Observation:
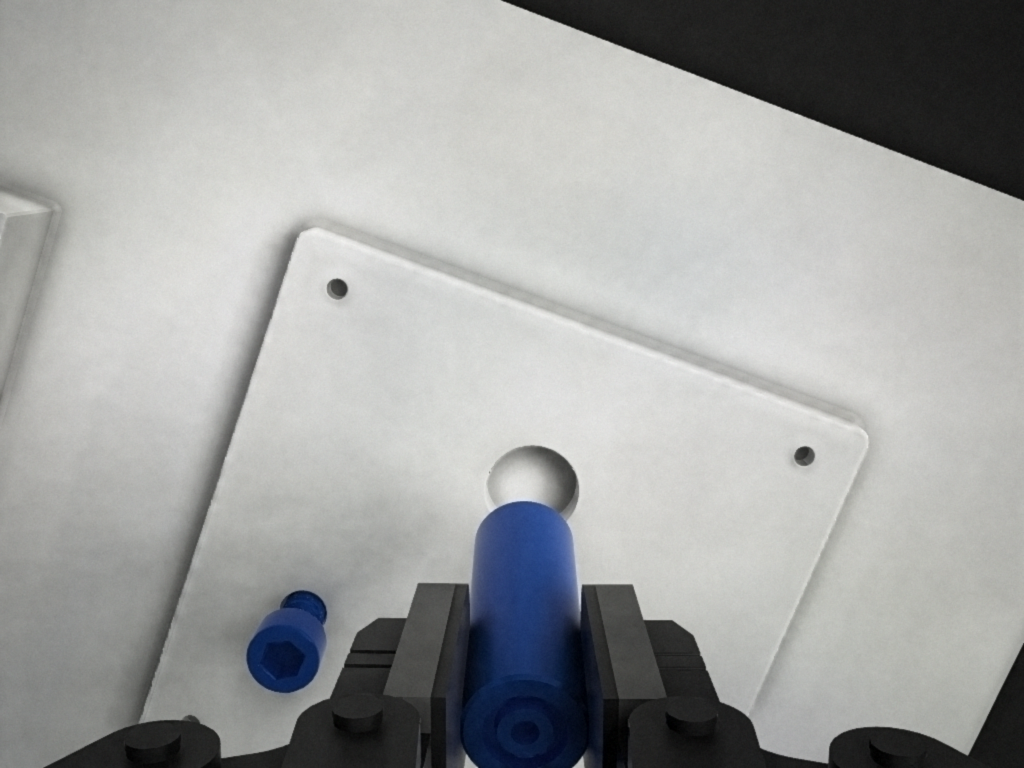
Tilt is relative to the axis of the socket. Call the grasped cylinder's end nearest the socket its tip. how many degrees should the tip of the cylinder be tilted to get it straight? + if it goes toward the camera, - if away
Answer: -8°
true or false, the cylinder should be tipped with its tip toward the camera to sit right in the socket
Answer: false
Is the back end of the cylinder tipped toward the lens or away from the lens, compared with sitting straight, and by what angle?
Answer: Away from the lens, 8°
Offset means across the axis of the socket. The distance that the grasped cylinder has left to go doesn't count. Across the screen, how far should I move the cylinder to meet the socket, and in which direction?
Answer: 2 mm to the right
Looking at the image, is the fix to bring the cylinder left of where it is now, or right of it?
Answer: The fix is to bring it right.
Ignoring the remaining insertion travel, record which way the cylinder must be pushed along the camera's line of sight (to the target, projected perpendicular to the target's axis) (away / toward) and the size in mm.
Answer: Toward, 1 mm
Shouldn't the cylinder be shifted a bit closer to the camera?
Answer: Yes
